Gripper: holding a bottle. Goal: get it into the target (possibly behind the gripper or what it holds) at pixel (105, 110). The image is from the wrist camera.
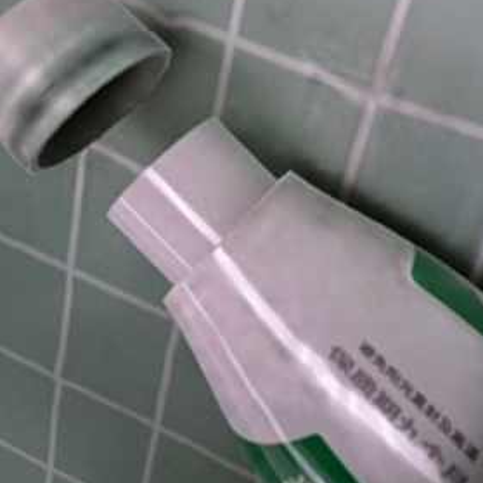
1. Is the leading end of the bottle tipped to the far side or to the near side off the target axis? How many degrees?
1 degree to the far side
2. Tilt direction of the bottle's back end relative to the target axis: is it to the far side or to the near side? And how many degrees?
1 degree to the near side
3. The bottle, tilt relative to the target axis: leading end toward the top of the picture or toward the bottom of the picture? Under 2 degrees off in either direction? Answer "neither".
neither
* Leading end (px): [163, 165]
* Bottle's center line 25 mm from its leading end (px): [243, 247]
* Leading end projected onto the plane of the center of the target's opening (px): [108, 111]
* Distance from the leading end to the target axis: 2 mm
